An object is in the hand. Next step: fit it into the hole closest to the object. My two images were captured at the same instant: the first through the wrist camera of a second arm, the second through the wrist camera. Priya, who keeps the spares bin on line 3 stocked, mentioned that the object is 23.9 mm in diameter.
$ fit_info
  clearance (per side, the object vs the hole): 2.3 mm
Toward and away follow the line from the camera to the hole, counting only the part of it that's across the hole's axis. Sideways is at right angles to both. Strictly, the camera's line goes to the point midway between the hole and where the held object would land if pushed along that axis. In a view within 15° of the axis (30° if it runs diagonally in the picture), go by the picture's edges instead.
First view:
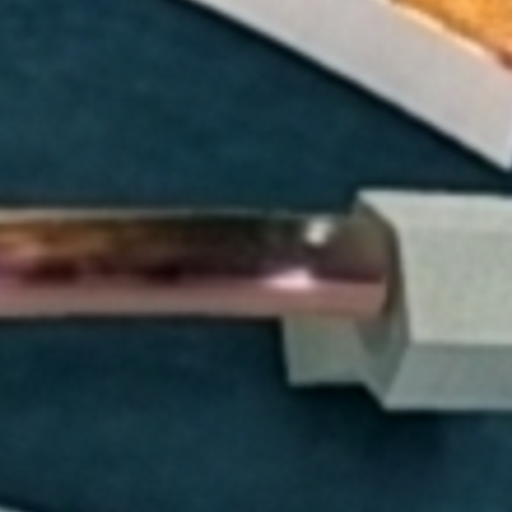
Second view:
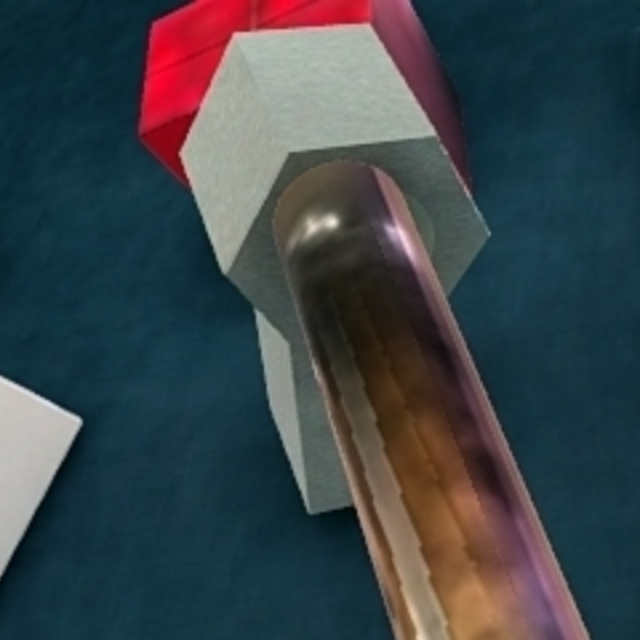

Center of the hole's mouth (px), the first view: [371, 298]
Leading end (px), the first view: [374, 269]
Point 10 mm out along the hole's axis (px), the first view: [328, 298]
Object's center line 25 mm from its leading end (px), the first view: [261, 263]
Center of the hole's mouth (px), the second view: [363, 254]
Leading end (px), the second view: [338, 217]
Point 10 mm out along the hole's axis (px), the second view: [379, 287]
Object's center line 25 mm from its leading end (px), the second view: [372, 311]
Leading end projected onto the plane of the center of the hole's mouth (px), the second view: [335, 210]
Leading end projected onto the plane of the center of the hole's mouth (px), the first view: [383, 269]
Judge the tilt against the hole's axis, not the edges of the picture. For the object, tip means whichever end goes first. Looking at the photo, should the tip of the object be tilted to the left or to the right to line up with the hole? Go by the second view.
To the left.
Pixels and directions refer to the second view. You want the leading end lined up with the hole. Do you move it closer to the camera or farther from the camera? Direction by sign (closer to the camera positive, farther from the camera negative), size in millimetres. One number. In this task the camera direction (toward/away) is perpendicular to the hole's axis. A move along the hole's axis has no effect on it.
-11.5
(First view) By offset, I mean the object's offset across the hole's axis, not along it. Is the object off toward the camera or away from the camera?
toward the camera
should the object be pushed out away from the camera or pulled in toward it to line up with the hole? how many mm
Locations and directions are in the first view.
pushed out away from the camera, 9.2 mm
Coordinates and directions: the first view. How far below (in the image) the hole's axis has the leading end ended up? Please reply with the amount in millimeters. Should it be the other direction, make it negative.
-6.9
